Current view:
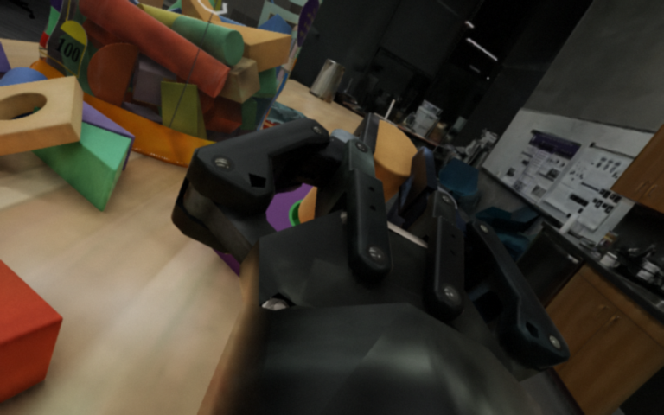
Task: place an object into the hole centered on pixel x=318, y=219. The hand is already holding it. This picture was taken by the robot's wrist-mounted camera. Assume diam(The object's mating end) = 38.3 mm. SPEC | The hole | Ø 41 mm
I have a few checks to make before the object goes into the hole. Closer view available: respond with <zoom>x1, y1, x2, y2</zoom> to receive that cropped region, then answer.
<zoom>220, 10, 520, 310</zoom>
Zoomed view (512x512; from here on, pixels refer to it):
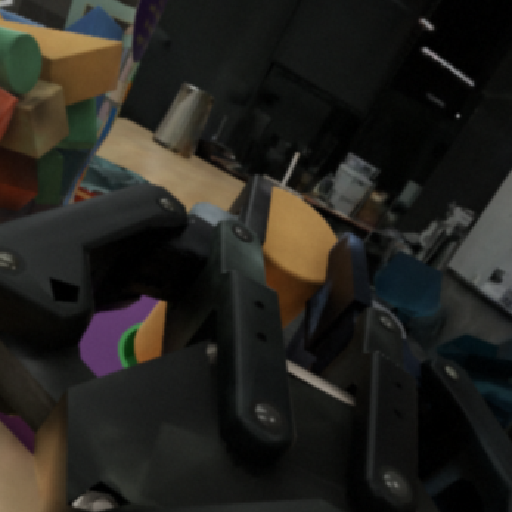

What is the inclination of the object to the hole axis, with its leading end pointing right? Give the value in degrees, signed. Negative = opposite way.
-15

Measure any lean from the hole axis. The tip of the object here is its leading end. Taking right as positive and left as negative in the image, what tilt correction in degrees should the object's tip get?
15°

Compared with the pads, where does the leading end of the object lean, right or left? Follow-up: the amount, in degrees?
1 deg left

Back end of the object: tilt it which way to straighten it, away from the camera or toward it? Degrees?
Away from the camera, 6°

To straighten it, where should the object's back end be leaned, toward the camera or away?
It should be leaned away from the camera.

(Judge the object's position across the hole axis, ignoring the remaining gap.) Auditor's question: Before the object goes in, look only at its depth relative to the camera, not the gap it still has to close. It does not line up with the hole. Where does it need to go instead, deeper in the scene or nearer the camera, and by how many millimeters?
Deeper in the scene, 26 mm

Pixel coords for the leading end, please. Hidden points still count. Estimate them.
(178, 358)

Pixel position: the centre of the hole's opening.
(168, 356)

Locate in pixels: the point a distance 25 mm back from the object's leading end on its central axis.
(210, 322)

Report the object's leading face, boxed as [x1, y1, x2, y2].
[133, 316, 220, 402]

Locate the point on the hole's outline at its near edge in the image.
(157, 387)

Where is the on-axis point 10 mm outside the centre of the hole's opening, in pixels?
(174, 340)

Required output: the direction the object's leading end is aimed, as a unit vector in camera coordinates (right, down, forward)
[-0.48, 0.53, 0.70]

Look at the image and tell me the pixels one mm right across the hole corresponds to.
2.3

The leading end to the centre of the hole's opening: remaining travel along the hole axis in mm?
25 mm

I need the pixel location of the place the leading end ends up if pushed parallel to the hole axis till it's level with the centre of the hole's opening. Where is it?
(163, 399)

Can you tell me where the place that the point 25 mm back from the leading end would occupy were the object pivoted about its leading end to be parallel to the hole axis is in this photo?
(195, 310)
